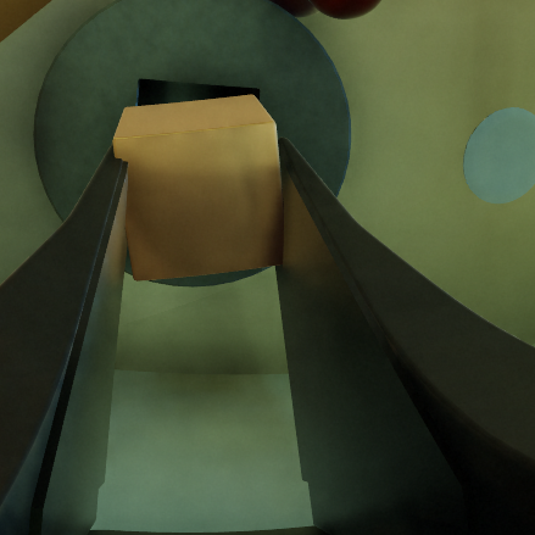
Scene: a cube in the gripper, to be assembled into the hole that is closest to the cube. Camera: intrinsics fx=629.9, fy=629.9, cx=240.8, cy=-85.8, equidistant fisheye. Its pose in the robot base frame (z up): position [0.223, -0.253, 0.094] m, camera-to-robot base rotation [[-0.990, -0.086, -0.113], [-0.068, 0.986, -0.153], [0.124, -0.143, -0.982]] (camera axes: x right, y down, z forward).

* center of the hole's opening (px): (194, 142)
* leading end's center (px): (196, 162)
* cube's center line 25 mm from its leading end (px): (201, 198)

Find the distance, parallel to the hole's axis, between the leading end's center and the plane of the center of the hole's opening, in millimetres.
Unclear when looking along the axis: probably 7 to 24 mm. A look from the side would help.
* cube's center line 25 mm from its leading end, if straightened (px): (203, 193)
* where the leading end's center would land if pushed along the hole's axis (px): (193, 149)

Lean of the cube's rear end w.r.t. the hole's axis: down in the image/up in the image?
down

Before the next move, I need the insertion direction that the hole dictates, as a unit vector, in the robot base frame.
[0.00, 0.00, -1.00]

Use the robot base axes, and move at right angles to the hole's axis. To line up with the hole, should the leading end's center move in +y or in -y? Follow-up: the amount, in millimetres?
-y, 1.8 mm

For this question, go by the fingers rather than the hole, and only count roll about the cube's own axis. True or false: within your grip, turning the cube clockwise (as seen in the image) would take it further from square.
False

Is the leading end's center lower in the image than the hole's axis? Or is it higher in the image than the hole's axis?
lower

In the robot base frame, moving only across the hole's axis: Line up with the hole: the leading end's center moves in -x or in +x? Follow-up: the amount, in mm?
-x, 0.2 mm

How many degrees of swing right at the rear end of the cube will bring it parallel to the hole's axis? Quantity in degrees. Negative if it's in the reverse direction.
1

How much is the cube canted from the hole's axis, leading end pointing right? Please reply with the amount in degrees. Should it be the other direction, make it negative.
1

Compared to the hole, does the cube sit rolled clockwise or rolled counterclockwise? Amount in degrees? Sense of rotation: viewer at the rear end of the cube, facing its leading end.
counterclockwise, 11°

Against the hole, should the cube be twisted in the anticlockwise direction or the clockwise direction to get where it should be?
clockwise

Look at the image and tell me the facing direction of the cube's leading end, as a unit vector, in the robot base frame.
[-0.01, -0.04, -1.00]
